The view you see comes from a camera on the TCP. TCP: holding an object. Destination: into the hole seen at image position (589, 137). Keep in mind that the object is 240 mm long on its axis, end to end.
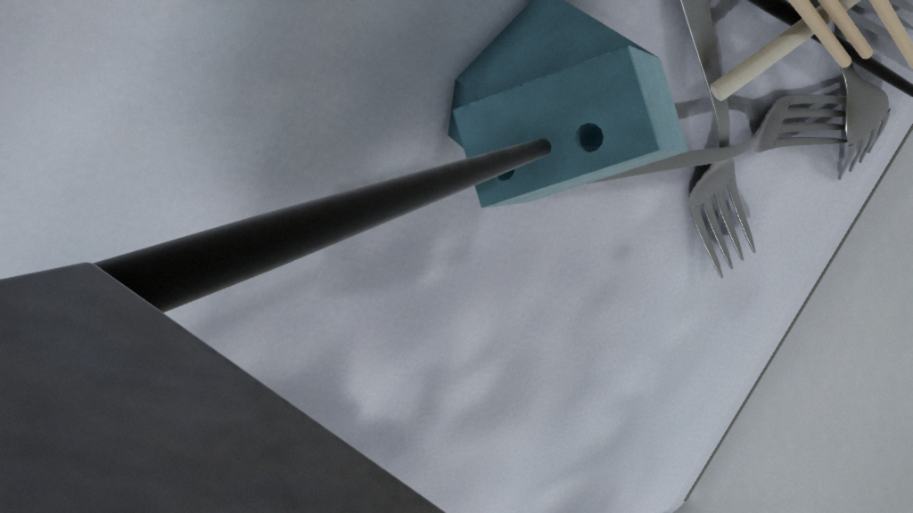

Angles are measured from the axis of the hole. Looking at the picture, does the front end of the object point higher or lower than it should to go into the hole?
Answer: higher

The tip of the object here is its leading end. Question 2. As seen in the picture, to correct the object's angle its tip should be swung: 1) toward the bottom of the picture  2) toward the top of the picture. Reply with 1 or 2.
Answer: 1

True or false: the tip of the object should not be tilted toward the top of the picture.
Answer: True

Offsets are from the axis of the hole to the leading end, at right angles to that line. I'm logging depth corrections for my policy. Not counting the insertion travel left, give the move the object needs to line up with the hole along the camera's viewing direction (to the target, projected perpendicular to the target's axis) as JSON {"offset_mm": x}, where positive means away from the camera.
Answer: {"offset_mm": -8.5}

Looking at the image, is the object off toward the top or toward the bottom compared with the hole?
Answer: It's off toward the bottom of the image.

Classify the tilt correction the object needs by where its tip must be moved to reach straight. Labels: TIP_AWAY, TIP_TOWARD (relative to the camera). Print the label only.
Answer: TIP_TOWARD

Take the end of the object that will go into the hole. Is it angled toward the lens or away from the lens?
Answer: Away from the lens
